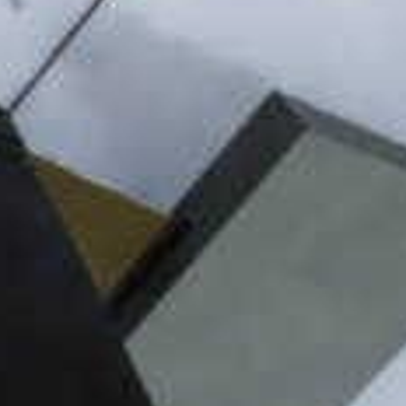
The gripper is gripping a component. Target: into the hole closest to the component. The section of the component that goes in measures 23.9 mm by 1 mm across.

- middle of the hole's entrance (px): [138, 280]
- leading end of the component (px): [124, 272]
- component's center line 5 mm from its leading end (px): [94, 258]
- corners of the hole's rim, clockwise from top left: [186, 214], [193, 224], [92, 344], [86, 333]
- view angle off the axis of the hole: 47°
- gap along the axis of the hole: 2.6 mm
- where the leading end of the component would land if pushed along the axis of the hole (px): [138, 277]
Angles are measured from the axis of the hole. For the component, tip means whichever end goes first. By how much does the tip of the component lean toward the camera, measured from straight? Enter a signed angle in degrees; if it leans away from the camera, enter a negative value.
12°
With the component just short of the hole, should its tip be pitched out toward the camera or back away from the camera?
Back away from the camera
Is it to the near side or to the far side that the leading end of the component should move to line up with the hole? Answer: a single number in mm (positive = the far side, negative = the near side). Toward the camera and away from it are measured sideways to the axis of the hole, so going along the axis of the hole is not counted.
-0.1
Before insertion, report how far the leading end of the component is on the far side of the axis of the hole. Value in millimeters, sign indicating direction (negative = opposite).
0.1
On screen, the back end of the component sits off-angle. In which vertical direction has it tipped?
Up
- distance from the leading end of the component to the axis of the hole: 0.4 mm
